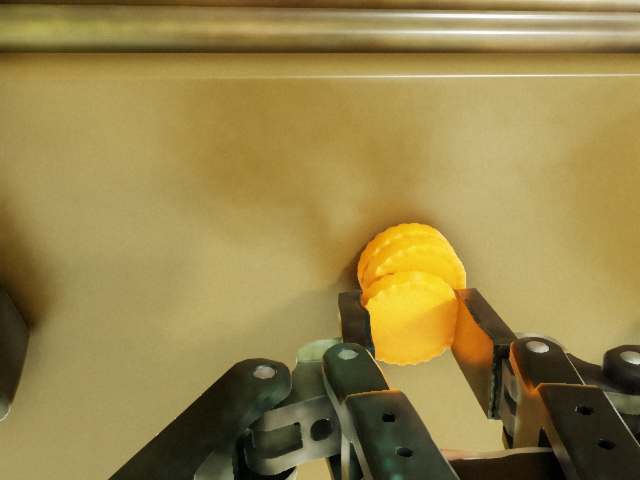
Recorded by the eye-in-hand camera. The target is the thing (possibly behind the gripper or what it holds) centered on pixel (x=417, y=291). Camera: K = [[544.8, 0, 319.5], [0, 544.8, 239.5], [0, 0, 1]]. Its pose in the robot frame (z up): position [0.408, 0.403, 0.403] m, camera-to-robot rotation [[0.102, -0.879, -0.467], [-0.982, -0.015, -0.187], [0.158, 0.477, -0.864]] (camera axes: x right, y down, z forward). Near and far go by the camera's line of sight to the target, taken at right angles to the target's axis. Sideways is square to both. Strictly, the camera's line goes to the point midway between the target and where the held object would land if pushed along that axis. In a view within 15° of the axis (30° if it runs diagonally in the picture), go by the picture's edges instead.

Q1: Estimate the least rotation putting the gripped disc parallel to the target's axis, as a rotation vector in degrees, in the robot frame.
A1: [7, 3, 0]
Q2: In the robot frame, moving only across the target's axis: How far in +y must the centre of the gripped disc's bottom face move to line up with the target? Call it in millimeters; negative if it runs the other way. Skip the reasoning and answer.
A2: -3
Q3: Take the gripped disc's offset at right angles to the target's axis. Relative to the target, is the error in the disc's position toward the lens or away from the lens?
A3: Away from the lens
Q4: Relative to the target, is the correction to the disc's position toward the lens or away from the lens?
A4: Toward the lens
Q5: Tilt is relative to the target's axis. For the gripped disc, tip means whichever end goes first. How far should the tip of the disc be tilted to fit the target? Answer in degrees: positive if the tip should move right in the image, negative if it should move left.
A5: -7°
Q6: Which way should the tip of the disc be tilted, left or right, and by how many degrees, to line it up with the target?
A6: Left, 7 degrees
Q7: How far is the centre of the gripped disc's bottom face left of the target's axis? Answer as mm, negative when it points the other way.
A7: 6
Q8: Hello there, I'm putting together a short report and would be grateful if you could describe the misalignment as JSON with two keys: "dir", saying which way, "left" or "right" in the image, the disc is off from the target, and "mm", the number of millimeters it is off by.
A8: {"dir": "left", "mm": 6}
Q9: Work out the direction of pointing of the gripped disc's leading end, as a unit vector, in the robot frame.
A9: [0.05, -0.12, -0.99]
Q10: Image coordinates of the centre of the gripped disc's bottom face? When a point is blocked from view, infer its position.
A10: (405, 312)
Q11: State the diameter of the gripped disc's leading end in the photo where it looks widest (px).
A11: 104
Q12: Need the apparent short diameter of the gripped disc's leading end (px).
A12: 80
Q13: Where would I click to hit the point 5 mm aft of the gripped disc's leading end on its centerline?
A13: (408, 323)
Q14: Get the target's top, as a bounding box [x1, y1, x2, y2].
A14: [367, 246, 466, 331]
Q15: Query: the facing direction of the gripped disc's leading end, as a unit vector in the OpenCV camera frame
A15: [-0.03, -0.51, 0.86]
